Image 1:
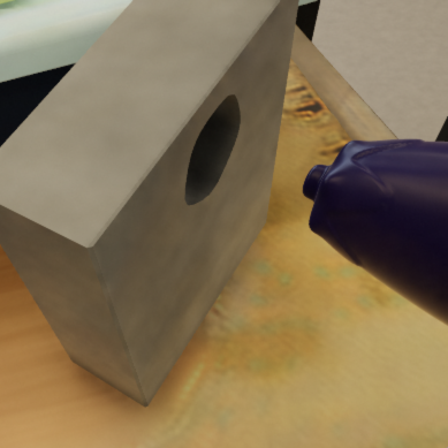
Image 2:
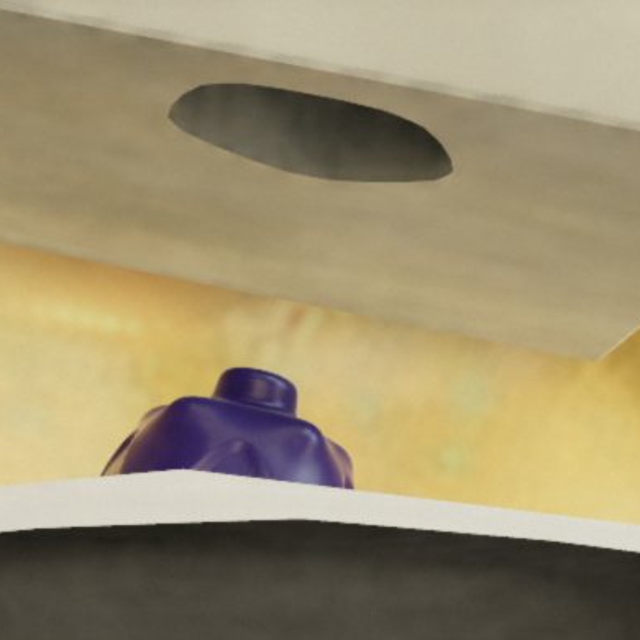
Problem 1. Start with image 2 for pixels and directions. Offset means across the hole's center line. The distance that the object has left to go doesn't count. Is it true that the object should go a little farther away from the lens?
Yes
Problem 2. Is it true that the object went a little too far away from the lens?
No
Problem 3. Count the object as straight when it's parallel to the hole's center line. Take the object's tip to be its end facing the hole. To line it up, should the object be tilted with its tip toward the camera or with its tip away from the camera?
Tilt it 3° with its tip toward the camera.
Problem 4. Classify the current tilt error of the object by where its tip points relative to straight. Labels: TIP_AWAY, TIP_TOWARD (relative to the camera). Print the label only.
TIP_AWAY
